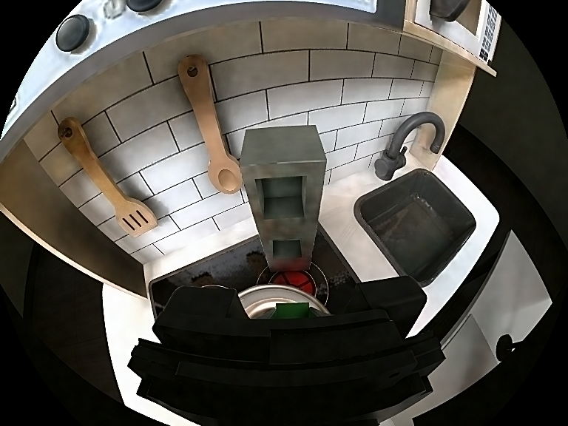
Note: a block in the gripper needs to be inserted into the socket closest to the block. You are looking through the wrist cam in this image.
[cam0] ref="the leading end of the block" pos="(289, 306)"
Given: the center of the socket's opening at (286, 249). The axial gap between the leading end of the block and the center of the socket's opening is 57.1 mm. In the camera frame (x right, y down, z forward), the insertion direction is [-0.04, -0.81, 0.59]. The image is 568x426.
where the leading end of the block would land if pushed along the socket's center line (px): (286, 249)
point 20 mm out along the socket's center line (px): (287, 268)
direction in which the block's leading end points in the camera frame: [-0.03, -0.82, 0.57]
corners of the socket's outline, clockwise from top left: (268, 240), (303, 238), (301, 257), (273, 258)
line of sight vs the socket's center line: 64 degrees
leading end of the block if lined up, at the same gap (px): (289, 306)
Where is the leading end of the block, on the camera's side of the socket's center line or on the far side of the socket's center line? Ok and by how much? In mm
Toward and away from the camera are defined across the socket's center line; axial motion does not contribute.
Unclear from this view: probably between 6.0 mm to the camera's side and 4.0 mm to the far side. I'd look again from closer, or from another side.
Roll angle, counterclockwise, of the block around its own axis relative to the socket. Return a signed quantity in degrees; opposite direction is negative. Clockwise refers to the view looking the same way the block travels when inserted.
-8
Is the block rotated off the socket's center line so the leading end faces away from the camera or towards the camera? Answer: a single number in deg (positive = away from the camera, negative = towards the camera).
-1
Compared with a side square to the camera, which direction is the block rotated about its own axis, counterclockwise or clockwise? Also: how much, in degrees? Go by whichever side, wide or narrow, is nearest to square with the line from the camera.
clockwise, 7 degrees
